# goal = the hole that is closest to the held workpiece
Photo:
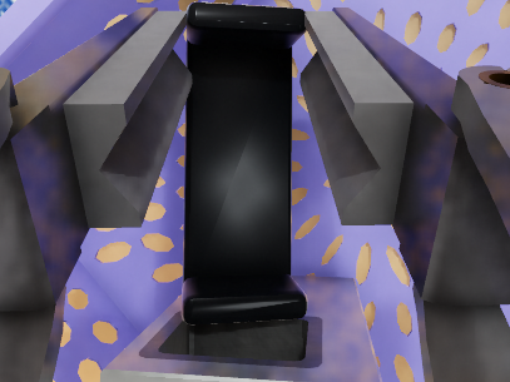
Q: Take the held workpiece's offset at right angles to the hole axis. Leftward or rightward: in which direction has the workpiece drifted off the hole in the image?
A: Rightward
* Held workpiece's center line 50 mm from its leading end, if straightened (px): (240, 114)
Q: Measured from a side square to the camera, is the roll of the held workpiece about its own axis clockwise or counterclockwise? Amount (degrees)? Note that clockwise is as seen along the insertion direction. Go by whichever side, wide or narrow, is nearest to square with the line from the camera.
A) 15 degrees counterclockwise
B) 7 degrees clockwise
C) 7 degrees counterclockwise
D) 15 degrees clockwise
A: C
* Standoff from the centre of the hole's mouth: 1.3 mm
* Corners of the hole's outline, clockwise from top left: (188, 314), (308, 319), (304, 361), (154, 352)
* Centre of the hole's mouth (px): (238, 334)
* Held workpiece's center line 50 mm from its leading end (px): (242, 113)
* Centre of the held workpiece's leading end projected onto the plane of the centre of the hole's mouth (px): (241, 313)
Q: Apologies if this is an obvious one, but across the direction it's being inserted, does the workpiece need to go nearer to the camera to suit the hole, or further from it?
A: nearer
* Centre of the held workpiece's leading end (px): (241, 308)
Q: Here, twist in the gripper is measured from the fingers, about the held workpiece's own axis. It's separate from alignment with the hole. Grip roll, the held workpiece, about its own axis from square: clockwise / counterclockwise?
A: Counterclockwise
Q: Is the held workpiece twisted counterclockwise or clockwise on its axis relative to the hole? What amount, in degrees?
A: Counterclockwise, 17 degrees
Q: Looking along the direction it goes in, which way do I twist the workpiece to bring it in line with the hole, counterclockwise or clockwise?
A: Twist it 17° clockwise.
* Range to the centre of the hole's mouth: 10.9 cm
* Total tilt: 1 degree
